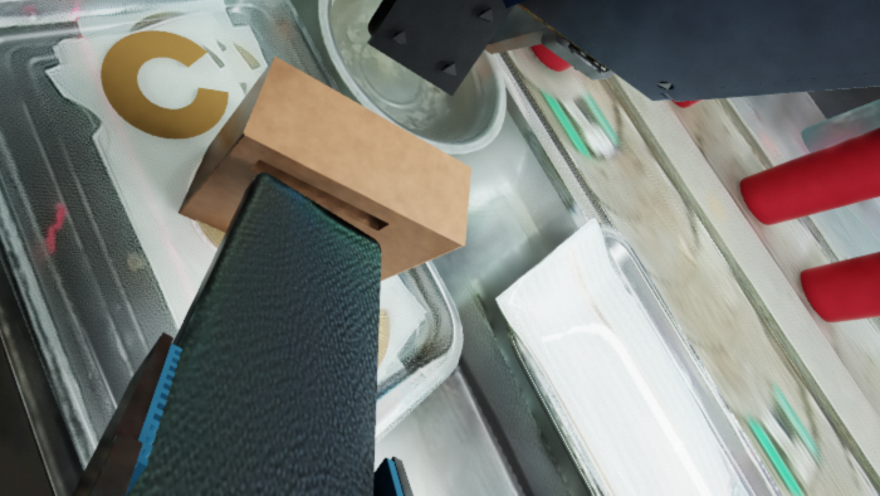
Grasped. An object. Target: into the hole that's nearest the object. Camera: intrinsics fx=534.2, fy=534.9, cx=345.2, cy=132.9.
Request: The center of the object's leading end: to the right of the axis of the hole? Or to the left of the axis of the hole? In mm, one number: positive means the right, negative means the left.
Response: 0
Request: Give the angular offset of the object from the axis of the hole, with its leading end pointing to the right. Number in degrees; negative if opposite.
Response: -1
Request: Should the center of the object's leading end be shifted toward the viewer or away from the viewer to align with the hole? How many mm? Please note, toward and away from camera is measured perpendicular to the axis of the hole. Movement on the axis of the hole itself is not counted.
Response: 0 mm
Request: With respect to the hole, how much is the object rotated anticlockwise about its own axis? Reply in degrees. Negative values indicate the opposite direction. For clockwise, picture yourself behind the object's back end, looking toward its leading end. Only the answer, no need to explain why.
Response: 0
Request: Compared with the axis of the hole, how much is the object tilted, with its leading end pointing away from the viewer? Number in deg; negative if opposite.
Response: 25
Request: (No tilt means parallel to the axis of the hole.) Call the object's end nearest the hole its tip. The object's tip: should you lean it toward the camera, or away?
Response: toward
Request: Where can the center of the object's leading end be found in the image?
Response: [318, 211]
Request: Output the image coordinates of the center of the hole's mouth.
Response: [322, 197]
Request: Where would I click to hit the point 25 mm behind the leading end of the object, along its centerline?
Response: [311, 242]
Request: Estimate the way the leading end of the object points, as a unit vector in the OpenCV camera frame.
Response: [0.10, -0.47, 0.88]
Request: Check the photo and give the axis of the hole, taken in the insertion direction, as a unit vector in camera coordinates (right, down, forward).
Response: [0.21, -0.77, 0.60]
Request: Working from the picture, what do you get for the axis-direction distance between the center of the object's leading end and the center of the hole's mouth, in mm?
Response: 9
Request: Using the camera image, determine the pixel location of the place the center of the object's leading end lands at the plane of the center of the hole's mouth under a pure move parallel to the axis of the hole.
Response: [322, 197]
